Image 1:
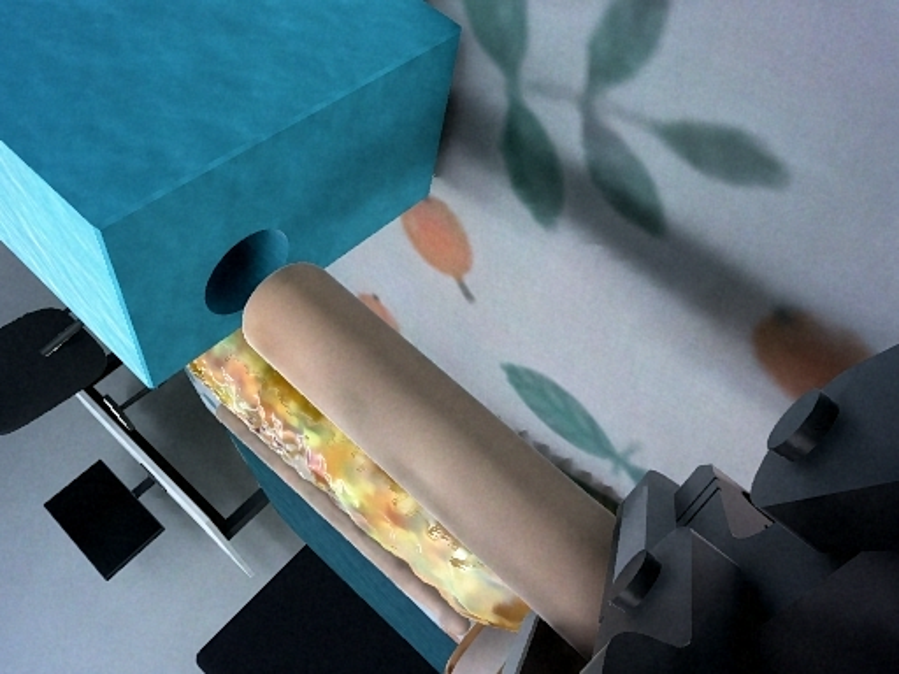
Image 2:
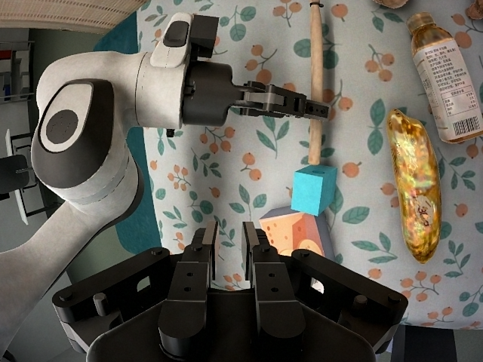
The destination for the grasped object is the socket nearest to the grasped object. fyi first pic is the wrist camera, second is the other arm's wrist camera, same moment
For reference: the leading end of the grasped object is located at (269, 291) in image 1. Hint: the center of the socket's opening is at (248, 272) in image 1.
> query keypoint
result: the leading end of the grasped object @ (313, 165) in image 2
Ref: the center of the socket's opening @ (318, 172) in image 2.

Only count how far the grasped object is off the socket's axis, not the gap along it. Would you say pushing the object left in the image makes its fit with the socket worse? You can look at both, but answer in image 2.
Yes
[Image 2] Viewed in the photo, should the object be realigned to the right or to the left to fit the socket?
Right
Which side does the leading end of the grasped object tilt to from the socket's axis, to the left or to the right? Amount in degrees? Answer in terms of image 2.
Right, 1°
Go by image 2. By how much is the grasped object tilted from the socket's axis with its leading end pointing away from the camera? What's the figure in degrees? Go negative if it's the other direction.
0
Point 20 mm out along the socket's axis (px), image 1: (333, 347)
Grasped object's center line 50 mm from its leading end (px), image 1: (521, 516)
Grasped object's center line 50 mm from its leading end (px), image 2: (316, 127)
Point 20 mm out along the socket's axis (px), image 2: (320, 157)
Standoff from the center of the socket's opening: 9.0 mm
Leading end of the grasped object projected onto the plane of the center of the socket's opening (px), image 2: (313, 171)
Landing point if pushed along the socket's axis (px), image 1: (230, 256)
